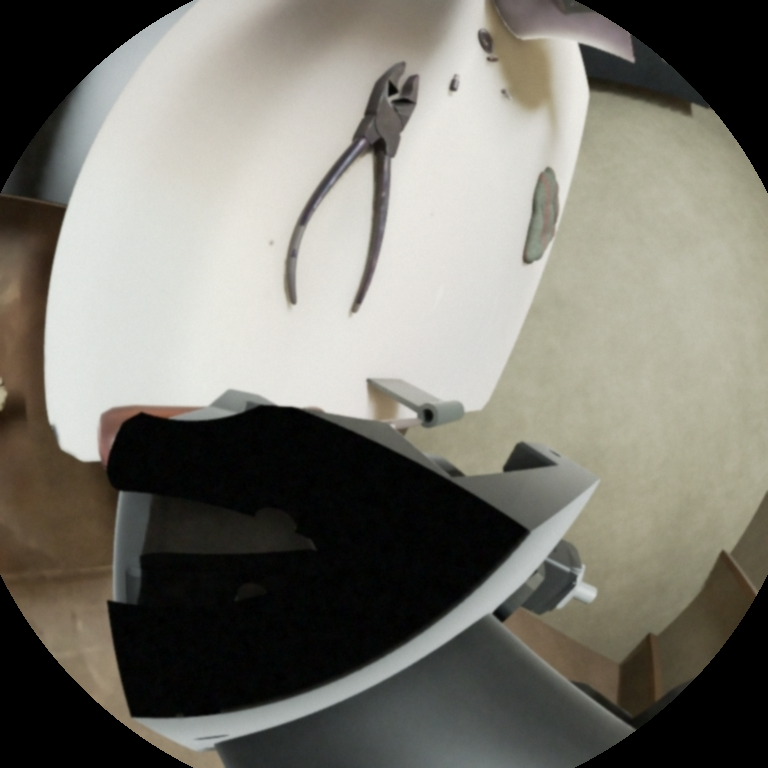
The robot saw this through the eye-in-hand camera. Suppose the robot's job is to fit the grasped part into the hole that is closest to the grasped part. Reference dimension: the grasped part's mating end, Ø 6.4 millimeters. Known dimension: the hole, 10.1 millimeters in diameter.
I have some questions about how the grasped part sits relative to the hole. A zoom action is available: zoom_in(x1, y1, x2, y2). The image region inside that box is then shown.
zoom_in(370, 380, 470, 480)
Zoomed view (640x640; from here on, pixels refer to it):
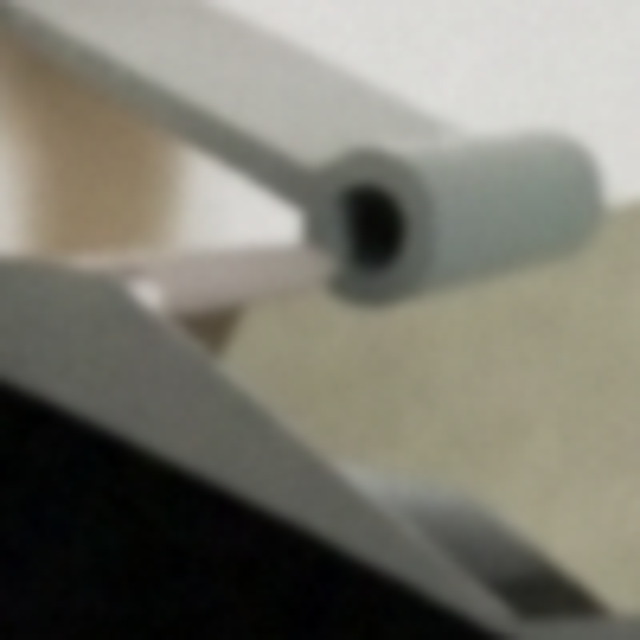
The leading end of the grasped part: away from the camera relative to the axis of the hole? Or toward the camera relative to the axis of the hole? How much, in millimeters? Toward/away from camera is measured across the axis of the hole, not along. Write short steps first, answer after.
Leading end at (333, 265), hole at (366, 228)
Gap along the axis ≈ 0.1 mm
Pushed straight in, it lands at (333, 265)
Its miss has a component of 38.9 px away from the camera
Scale that way ≈ 7.7 px/mm
Offset = 38.9 / 7.7 = 5.1 mm
=> Away, 5.1 mm
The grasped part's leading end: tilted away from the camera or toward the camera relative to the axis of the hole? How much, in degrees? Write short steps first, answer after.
If it were straight, the grasped part would be seen about 31° from end-on
It's seen about 29° from end-on
Its tail end leans 31 - 29 = 2° toward the camera, so its leading end points away from the camera
=> Away, 2°
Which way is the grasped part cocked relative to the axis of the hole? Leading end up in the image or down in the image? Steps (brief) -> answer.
Leading end at (333, 265)
30 mm back along its center line: (187, 281)
If it were straight, that would be at (180, 295)
The difference has a component of 13.2 px up in the image
At about 10.04 px/mm, that's 13.2 / 10.04 = 1.3 mm
Its tail end leans asin(1.3 / 30) = 2° that way, so its leading end points down in the image
=> Down
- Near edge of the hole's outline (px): (405, 220)
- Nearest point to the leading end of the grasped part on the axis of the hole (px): (365, 228)
